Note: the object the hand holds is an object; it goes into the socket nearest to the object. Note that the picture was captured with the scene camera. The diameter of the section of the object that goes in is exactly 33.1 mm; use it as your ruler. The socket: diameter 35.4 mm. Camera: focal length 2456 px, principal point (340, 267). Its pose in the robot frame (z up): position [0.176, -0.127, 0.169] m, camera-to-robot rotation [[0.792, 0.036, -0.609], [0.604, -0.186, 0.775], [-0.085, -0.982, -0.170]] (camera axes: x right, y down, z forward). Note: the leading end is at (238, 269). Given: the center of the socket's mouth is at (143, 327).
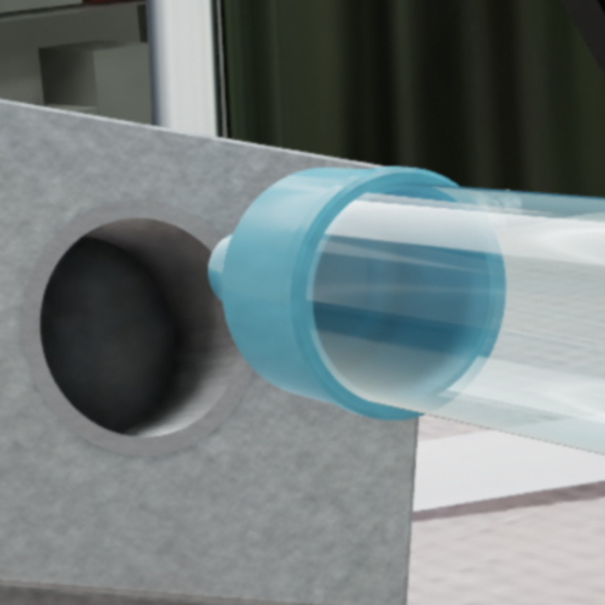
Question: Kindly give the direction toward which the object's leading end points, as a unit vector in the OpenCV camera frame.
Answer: [-0.51, -0.07, 0.86]
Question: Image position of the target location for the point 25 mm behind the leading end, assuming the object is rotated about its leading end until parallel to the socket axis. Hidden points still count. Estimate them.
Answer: (314, 252)
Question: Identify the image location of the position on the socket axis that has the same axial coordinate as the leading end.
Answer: (212, 313)
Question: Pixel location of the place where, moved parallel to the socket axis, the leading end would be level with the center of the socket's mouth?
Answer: (168, 285)
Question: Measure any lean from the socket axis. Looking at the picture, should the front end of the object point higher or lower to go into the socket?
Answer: lower
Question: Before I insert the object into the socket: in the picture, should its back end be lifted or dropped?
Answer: Lifted
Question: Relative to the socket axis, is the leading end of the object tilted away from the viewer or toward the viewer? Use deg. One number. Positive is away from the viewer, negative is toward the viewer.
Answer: 0
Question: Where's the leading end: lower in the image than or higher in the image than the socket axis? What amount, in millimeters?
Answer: 5.7 mm higher
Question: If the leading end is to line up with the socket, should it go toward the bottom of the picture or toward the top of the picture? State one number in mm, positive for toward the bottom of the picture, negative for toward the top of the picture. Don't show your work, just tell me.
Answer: 5.7
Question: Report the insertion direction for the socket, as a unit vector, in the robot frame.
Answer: [-0.90, 0.37, -0.21]
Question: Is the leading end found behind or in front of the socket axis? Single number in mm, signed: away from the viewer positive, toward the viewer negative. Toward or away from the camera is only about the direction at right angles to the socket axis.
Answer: 5.9
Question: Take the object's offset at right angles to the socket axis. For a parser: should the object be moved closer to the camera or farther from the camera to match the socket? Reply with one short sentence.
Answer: It should be moved closer to the camera.
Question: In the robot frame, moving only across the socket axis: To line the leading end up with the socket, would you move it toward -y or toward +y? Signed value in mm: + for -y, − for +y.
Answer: 5.8
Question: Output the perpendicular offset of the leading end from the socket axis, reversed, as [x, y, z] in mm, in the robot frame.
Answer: [-1.1, -5.8, -5.7]
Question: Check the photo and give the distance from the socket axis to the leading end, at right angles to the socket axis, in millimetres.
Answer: 8.2
